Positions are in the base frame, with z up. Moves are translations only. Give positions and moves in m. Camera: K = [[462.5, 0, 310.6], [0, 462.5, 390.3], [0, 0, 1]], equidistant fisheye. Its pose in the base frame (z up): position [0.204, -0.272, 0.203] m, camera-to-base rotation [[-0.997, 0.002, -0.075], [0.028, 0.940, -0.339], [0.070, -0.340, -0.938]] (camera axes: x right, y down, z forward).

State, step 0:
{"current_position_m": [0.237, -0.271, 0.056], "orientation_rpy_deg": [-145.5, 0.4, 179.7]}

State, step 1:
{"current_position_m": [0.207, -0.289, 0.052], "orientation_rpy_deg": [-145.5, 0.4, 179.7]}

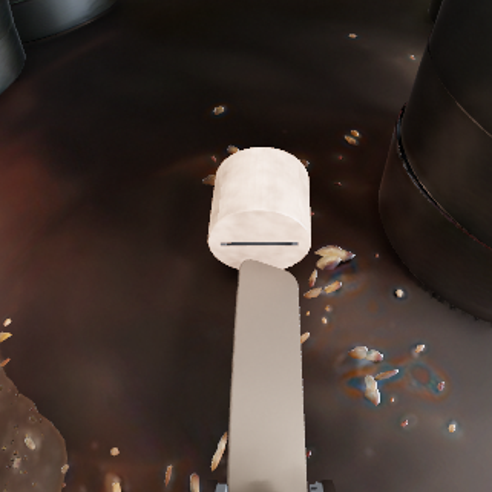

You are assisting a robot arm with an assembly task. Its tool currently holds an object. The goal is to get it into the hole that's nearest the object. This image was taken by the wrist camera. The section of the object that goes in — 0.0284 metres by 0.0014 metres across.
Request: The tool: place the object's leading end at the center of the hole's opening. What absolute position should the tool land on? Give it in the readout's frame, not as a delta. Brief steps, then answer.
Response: Now at [0.207, -0.289, 0.052]
Move by [0.005, -0.010, 0.003]
x: 0.207 + 0.005 = 0.212
y: -0.289 - 0.010 = -0.299
z: 0.052 + 0.003 = 0.055
Answer: [0.212, -0.299, 0.055]
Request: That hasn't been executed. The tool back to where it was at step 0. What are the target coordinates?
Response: [0.237, -0.271, 0.056]
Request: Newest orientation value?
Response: [-145.5, 0.4, 179.7]
